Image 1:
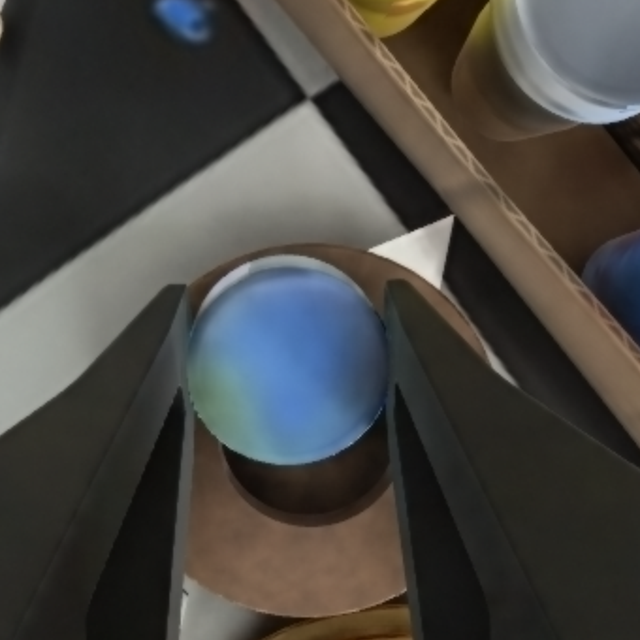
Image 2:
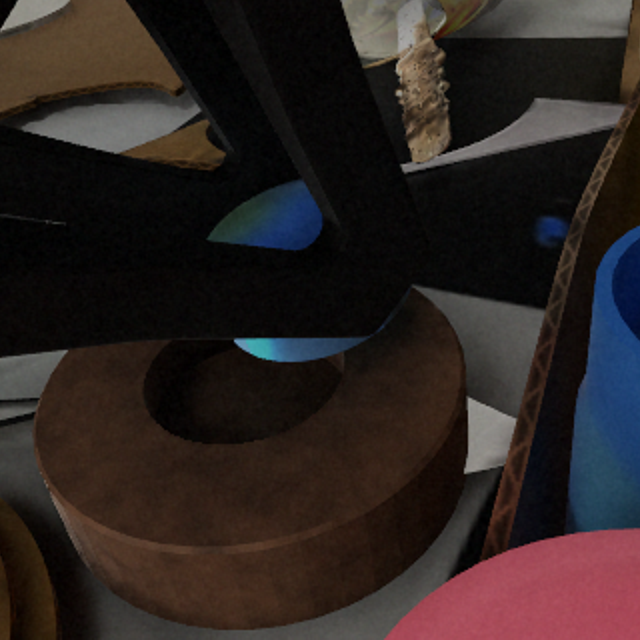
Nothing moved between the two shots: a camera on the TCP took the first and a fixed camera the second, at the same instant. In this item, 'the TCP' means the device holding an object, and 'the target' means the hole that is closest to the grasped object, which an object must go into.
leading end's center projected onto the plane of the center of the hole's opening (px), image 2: (320, 318)
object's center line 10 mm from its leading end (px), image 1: (288, 366)

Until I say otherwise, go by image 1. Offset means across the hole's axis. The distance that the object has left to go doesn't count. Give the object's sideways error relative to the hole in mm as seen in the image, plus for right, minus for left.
-4 mm

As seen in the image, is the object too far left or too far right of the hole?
Too far left
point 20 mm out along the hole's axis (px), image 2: (213, 252)
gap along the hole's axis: 0.5 cm
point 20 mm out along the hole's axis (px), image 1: (323, 466)
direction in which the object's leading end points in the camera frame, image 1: [-0.05, -0.01, 1.00]
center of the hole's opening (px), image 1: (312, 438)
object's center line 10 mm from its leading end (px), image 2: (296, 241)
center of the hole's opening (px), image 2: (242, 369)
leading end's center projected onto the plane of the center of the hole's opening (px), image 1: (285, 346)

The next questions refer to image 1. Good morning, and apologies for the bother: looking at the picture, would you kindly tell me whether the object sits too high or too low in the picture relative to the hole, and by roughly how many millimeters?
Too high, by 15 mm

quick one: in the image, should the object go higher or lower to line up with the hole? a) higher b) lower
b

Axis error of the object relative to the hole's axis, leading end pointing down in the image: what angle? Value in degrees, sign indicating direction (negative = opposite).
-9
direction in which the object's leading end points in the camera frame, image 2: [0.34, 0.76, 0.56]
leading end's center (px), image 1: (286, 348)
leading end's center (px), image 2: (316, 293)

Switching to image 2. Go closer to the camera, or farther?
Closer.

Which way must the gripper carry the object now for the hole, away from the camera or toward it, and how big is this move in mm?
Toward the camera, 8 mm.
